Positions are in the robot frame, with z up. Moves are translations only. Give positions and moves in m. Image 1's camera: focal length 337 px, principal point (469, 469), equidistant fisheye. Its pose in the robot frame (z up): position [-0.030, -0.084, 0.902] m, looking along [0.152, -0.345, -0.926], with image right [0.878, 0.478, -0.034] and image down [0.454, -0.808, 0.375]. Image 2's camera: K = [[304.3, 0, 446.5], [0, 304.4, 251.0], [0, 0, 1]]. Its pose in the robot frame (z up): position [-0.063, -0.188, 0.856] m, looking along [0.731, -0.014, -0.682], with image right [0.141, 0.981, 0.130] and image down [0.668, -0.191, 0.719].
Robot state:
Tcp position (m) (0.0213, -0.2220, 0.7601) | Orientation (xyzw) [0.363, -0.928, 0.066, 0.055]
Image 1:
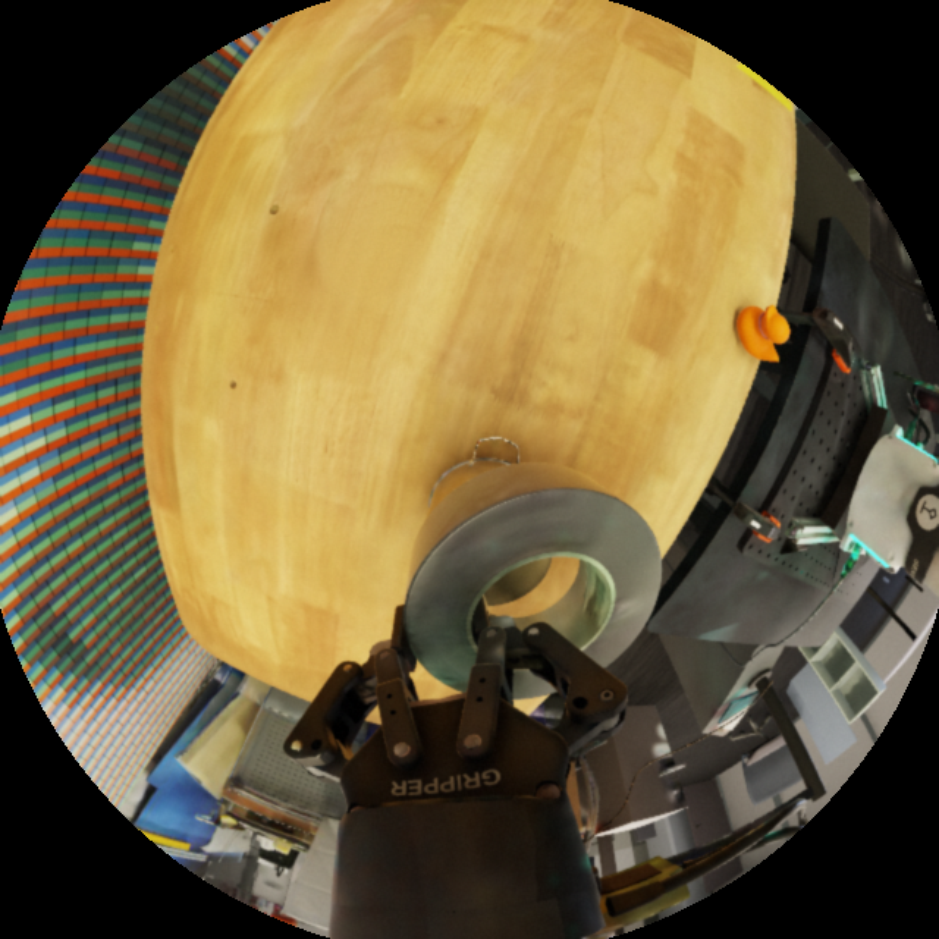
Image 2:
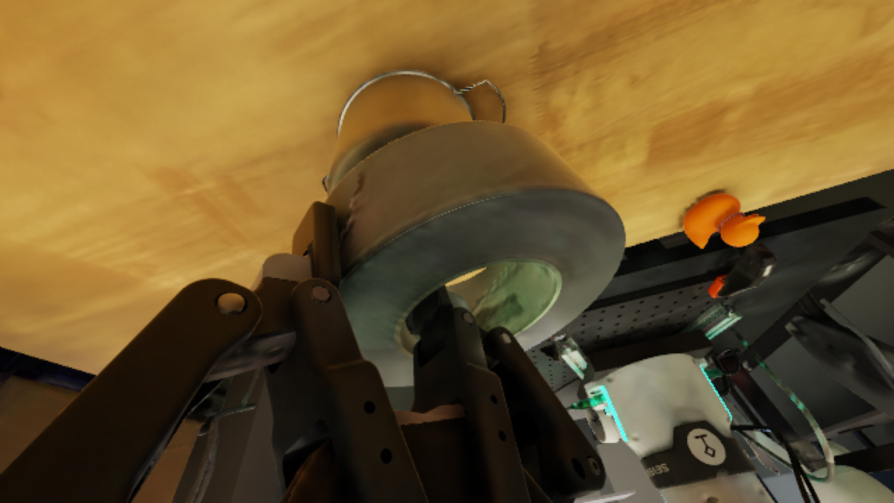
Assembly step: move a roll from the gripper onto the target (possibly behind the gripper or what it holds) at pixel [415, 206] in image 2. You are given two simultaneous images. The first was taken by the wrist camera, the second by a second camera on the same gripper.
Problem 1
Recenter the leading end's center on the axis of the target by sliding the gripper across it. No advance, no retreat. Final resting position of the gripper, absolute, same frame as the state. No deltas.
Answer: (0.0021, -0.2363, 0.7601)
